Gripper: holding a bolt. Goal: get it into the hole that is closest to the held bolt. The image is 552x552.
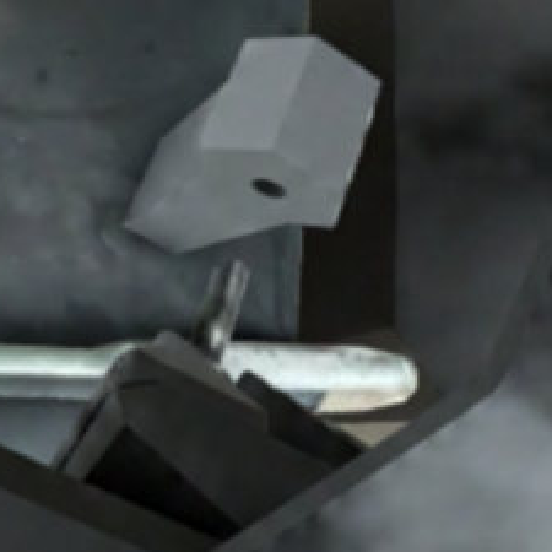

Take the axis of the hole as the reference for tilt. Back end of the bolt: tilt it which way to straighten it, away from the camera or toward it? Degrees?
Away from the camera, 25.1°
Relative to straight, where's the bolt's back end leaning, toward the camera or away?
It's leaning toward the camera.
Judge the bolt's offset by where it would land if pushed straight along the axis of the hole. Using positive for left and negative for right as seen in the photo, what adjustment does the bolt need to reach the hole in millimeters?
-1.1 mm
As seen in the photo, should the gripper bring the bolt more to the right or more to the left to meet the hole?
It should bring it more to the right.
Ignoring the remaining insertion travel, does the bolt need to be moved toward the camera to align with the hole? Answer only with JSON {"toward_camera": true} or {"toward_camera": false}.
{"toward_camera": true}
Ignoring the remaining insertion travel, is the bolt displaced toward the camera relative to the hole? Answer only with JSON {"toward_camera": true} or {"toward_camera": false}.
{"toward_camera": false}
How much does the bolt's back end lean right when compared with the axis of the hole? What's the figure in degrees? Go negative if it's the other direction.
3.3
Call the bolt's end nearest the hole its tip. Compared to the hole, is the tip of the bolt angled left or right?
Left.
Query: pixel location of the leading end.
(232, 269)
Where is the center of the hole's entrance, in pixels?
(268, 188)
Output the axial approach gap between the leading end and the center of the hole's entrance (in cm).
1.85
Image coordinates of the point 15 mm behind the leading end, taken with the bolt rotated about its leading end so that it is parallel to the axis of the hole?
(209, 327)
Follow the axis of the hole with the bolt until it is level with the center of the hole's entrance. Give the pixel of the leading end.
(258, 202)
